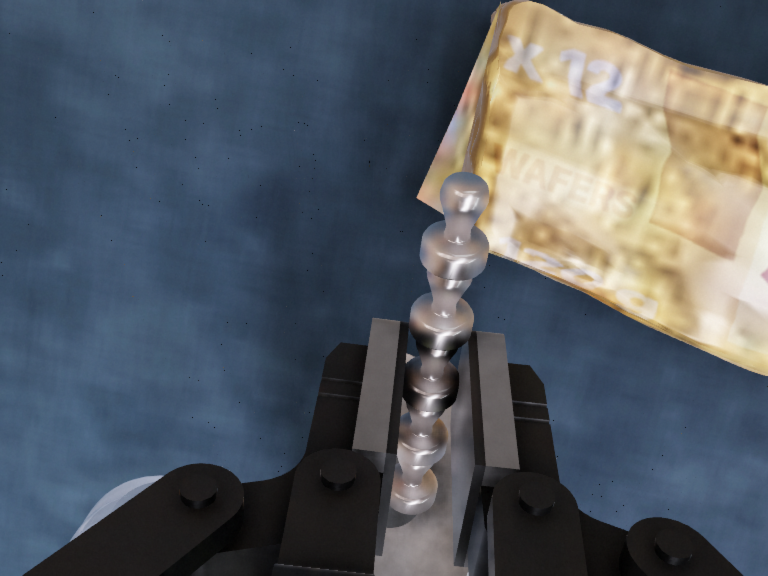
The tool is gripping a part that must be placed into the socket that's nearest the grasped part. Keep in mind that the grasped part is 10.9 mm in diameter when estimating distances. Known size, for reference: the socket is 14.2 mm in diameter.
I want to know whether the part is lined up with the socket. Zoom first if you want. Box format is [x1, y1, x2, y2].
[250, 316, 510, 576]
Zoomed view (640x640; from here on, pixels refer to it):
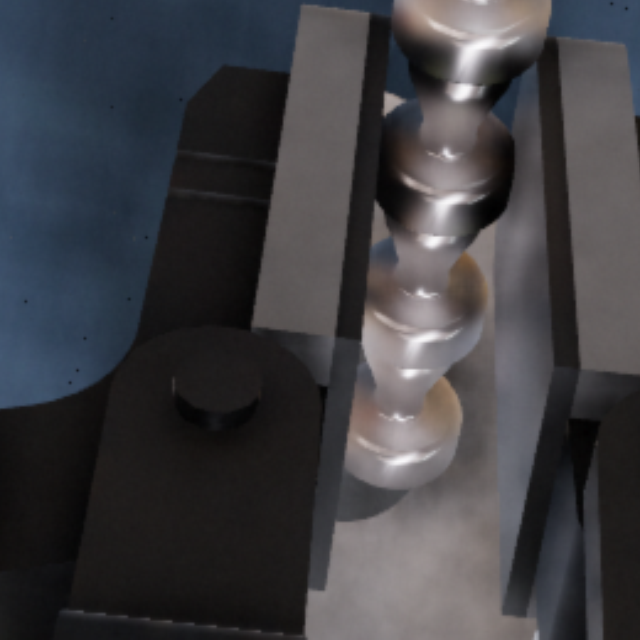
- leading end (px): [391, 438]
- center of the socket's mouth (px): [339, 444]
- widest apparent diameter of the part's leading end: 129 px
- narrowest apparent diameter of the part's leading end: 105 px
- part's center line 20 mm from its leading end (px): [420, 285]
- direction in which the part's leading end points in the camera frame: [-0.09, 0.75, 0.65]
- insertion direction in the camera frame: [-0.08, 0.66, 0.75]
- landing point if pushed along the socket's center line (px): [389, 448]

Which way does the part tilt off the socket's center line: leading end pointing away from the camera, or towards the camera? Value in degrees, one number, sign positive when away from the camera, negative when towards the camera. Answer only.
-8
